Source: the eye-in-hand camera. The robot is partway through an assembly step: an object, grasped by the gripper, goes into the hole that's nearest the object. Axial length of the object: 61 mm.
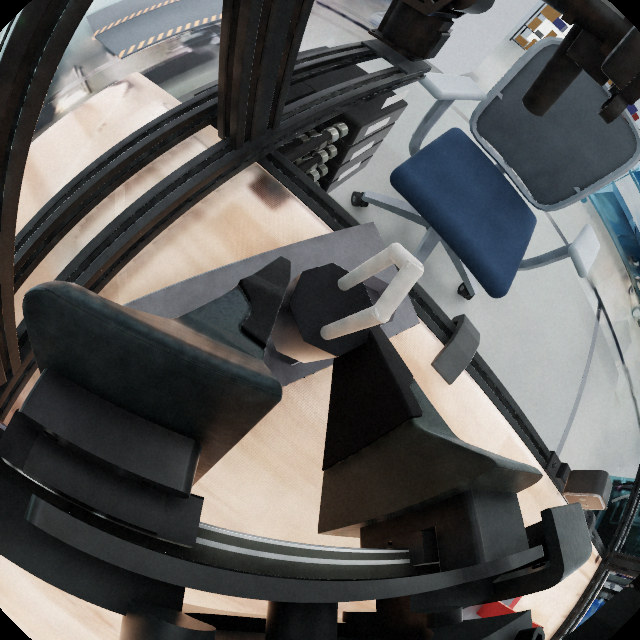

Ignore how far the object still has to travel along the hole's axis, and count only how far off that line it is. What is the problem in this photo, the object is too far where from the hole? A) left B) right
A

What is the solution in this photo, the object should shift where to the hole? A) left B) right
B

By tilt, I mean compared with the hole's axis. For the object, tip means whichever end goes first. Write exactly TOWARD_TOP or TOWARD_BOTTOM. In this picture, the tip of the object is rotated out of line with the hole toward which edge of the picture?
TOWARD_BOTTOM

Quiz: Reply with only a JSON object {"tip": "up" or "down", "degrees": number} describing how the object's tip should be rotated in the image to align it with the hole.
{"tip": "up", "degrees": 2}

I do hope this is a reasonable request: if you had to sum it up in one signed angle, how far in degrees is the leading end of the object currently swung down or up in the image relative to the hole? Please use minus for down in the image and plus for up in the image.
-2°

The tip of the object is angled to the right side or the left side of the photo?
It is angled to the left side.

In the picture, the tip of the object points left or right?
left

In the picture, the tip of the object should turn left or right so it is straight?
right
